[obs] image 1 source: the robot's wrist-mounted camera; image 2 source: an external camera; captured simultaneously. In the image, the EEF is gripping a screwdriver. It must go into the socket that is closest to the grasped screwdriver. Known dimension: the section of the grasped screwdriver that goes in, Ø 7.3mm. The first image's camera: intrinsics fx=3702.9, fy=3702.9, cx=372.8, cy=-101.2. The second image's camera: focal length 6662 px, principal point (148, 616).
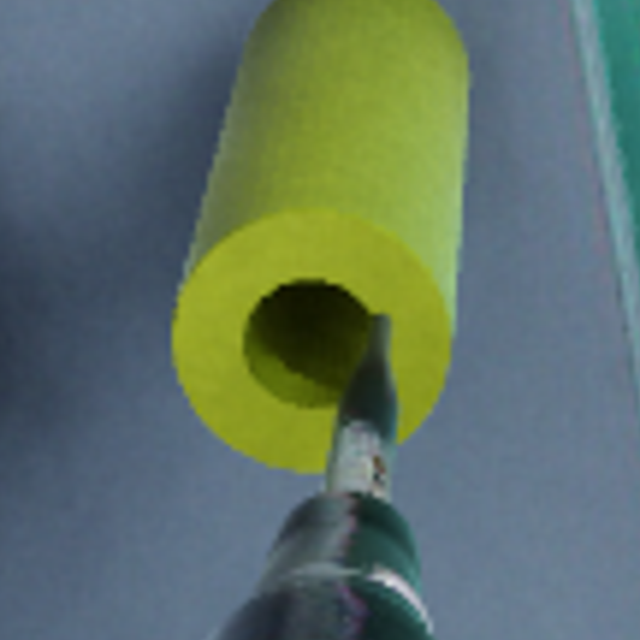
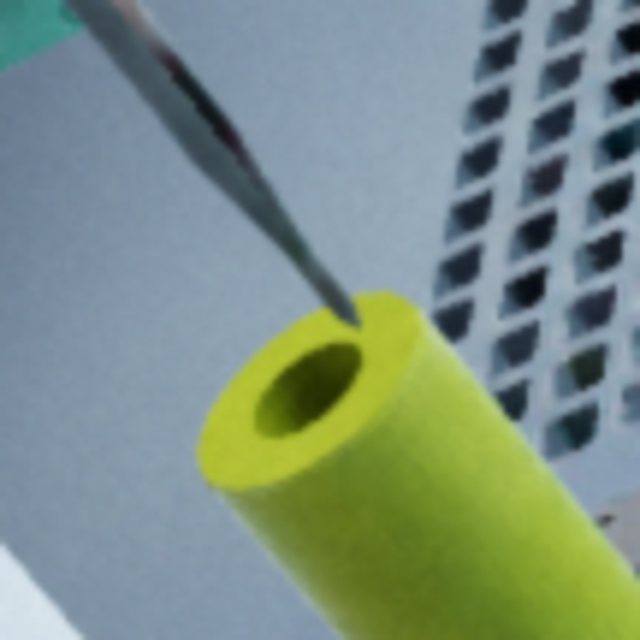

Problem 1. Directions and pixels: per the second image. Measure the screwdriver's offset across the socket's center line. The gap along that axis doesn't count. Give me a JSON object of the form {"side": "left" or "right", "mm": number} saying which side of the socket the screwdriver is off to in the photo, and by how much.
{"side": "right", "mm": 5}

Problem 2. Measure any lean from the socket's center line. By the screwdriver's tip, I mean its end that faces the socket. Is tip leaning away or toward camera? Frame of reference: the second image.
toward
